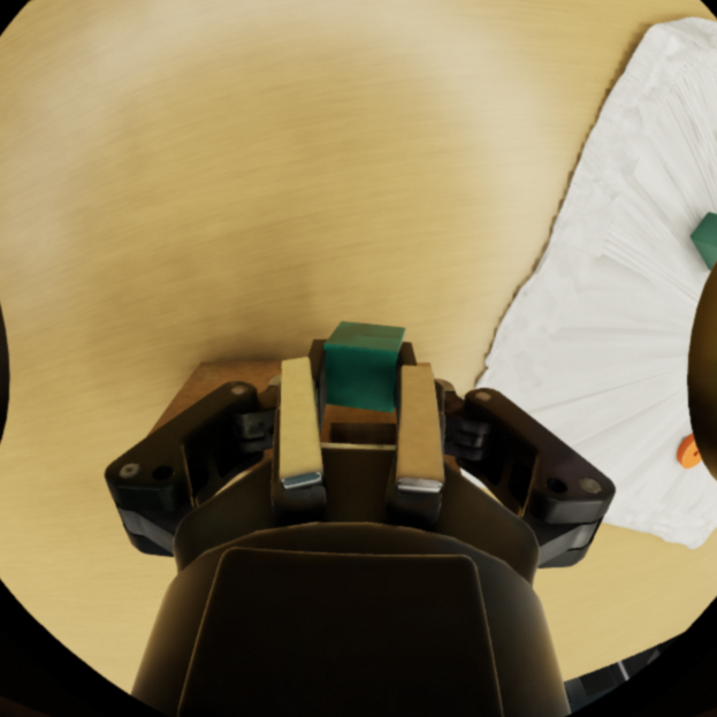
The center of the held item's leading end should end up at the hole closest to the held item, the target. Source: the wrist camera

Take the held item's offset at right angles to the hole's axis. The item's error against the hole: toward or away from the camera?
Away

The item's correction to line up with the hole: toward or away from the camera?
Toward

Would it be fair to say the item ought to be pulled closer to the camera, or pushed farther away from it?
pulled

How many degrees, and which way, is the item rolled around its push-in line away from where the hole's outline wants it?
12° clockwise.

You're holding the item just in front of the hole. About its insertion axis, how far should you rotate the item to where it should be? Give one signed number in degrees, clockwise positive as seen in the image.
-12°

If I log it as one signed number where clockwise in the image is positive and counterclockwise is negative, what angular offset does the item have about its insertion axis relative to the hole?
12°

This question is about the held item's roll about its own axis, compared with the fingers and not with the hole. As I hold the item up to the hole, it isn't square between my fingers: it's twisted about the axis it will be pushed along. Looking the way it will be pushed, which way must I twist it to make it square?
Counterclockwise

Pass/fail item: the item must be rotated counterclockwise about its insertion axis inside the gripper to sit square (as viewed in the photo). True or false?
True
